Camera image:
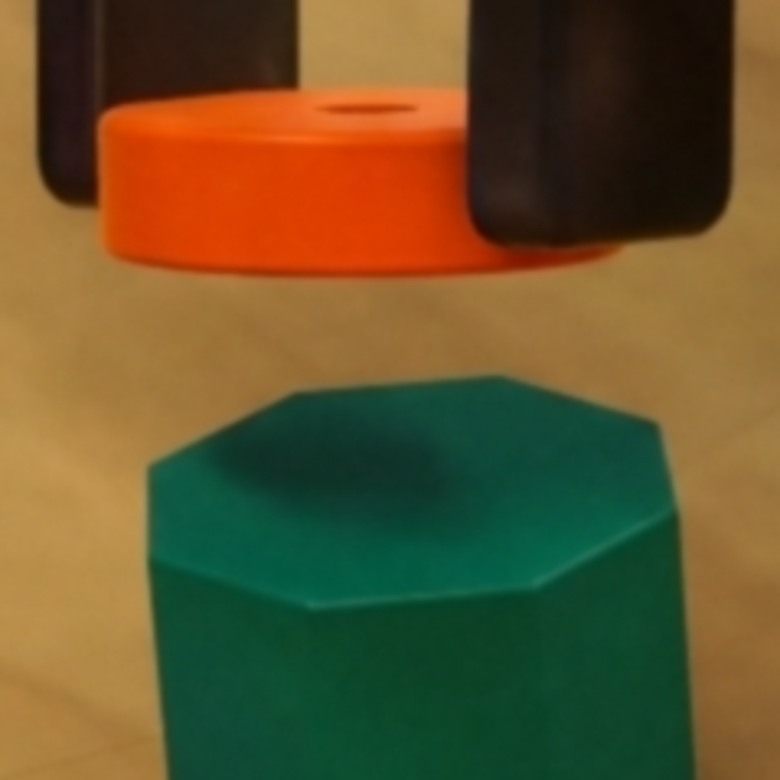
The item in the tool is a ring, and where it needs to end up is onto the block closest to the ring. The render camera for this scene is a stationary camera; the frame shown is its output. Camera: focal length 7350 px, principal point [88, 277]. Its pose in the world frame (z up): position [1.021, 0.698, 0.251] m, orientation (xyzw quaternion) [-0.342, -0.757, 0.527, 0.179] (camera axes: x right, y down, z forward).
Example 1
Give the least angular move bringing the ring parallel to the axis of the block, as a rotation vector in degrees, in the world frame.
[-9, 15, 0]
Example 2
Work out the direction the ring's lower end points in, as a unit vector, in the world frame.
[0.25, 0.15, -0.96]
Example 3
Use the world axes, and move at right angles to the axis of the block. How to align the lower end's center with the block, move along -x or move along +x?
-x
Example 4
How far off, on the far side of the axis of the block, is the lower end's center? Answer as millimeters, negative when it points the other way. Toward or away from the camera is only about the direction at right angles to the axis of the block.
0.7
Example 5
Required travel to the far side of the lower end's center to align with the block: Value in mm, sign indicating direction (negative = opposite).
-0.7
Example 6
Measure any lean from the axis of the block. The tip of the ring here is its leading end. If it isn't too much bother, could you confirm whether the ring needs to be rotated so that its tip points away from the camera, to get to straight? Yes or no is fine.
Yes
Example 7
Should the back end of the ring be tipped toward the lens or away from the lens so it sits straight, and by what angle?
Toward the lens, 16.5°
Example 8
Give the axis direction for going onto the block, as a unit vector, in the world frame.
[0.00, 0.00, -1.00]
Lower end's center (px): [365, 252]
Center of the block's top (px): [409, 483]
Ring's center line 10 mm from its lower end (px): [363, 109]
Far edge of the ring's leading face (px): [357, 226]
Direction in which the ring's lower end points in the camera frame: [0.01, 0.99, 0.11]
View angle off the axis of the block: 65.8°
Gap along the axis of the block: 17.6 mm
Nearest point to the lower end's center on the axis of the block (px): [390, 253]
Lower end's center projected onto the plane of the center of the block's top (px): [383, 481]
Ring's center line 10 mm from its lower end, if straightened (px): [354, 119]
